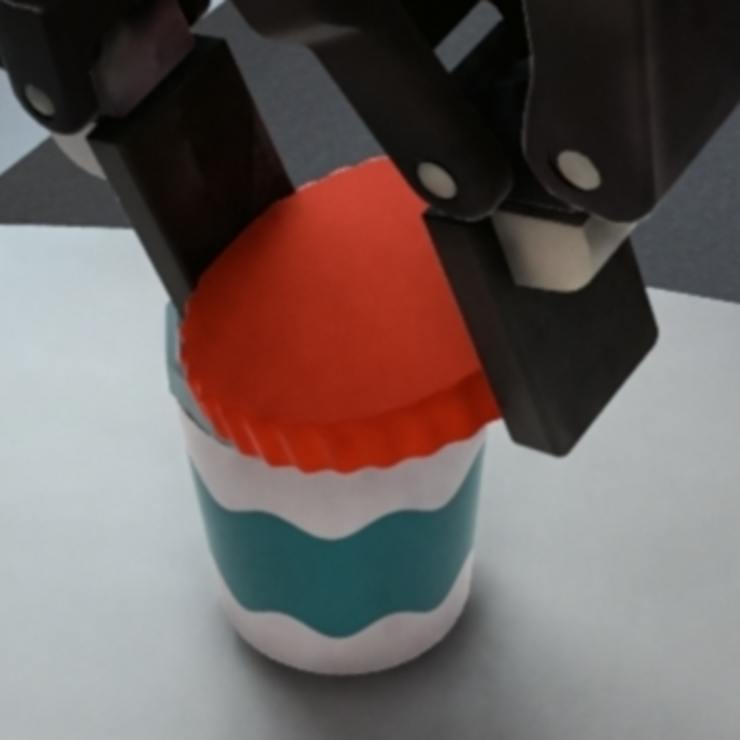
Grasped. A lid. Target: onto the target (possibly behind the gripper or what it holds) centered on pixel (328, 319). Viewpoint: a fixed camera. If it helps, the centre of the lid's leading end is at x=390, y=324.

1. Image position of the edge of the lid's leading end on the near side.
x=399, y=469
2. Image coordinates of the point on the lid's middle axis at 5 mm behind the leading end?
x=377, y=295
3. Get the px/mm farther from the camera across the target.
4.7
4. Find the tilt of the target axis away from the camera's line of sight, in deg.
50°
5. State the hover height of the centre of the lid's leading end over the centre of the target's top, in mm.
12.3 mm
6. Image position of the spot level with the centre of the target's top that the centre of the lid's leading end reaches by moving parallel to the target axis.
x=392, y=397
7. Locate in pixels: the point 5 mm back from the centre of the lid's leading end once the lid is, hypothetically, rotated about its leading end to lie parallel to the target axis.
x=389, y=293
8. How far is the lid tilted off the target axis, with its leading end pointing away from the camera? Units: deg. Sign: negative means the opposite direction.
0
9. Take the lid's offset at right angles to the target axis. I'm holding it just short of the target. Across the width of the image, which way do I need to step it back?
To the left.
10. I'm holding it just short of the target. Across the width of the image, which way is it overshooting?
To the right.
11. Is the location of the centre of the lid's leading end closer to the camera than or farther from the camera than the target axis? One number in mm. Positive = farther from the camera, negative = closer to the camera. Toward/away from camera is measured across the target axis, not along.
-16.4
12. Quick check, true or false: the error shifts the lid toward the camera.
True
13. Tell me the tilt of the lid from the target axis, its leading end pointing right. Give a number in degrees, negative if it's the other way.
17
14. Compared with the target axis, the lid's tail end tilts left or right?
Left
